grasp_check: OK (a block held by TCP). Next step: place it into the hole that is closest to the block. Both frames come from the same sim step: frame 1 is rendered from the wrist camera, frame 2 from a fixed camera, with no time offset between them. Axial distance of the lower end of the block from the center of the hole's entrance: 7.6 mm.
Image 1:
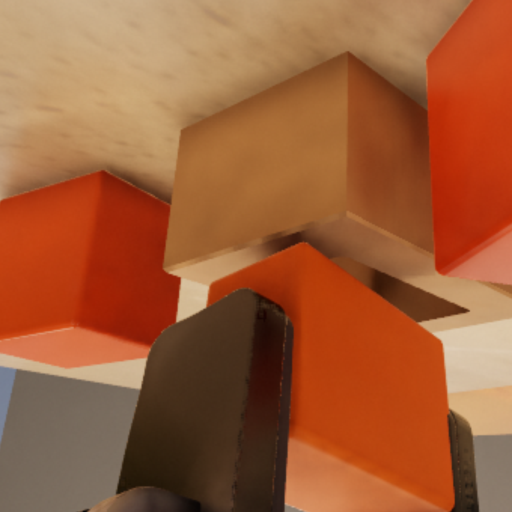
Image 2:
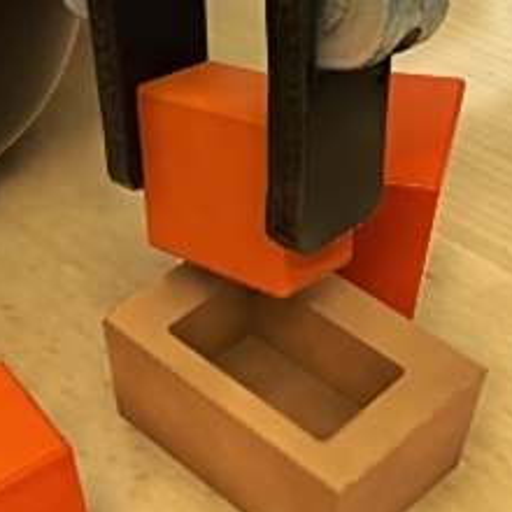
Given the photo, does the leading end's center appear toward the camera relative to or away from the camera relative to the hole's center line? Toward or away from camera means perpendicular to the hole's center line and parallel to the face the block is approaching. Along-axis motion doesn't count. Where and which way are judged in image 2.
away

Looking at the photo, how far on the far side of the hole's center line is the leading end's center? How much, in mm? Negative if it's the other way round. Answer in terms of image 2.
17.0

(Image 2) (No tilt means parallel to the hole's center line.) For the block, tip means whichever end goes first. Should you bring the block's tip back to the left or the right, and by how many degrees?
The left, 2.5°

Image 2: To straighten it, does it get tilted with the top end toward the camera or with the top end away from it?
Top toward

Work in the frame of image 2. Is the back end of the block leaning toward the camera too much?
No
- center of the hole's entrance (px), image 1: (363, 298)
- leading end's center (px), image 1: (333, 311)
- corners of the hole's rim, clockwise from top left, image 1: (238, 283), (341, 254), (474, 312), (378, 330)
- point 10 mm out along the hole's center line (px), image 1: (363, 352)
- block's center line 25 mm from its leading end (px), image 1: (328, 472)
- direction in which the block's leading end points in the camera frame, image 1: [0.01, -0.74, 0.67]
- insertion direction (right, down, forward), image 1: [0.00, -0.89, 0.46]
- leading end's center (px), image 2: (246, 255)
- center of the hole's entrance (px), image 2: (284, 350)
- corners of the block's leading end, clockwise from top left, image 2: (145, 247), (216, 214), (356, 263), (282, 303)
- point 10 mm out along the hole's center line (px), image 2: (286, 307)
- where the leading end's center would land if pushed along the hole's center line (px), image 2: (246, 288)
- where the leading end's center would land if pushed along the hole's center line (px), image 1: (334, 266)

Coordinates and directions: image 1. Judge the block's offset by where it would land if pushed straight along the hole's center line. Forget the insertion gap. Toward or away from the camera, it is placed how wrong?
Too much toward the camera

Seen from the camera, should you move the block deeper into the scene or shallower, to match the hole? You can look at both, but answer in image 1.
Deeper
